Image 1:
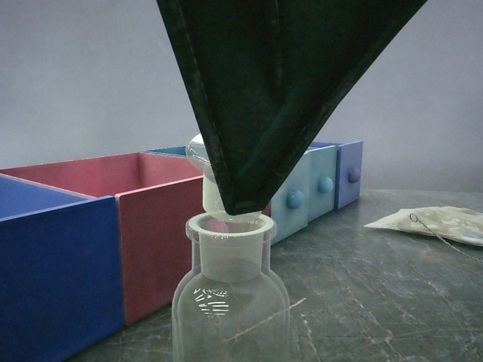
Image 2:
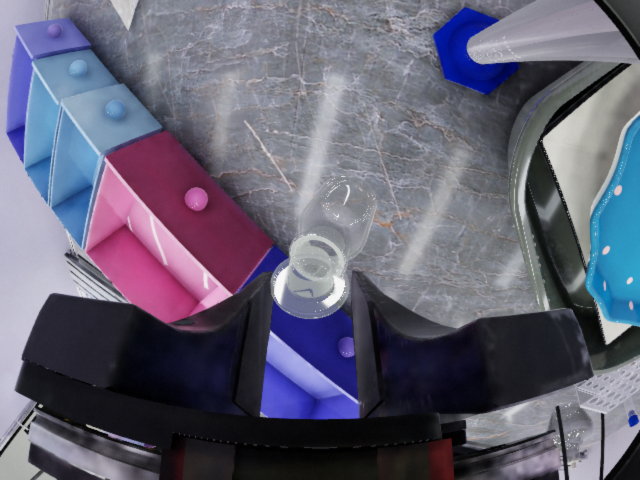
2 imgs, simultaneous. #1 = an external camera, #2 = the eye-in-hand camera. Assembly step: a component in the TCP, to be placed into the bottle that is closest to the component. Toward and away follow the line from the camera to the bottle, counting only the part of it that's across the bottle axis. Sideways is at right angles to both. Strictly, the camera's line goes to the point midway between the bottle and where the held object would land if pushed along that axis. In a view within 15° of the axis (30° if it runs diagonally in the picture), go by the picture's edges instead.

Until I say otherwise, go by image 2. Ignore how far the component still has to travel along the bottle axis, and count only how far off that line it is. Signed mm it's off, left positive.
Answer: 2.0 mm
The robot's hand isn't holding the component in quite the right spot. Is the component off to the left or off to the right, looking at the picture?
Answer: It's off to the left.
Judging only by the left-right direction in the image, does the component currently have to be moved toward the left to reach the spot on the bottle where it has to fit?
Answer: No
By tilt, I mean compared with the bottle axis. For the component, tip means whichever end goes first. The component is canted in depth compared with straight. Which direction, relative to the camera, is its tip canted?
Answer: Away from the camera
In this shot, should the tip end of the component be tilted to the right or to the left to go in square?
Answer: It should be tilted to the right.
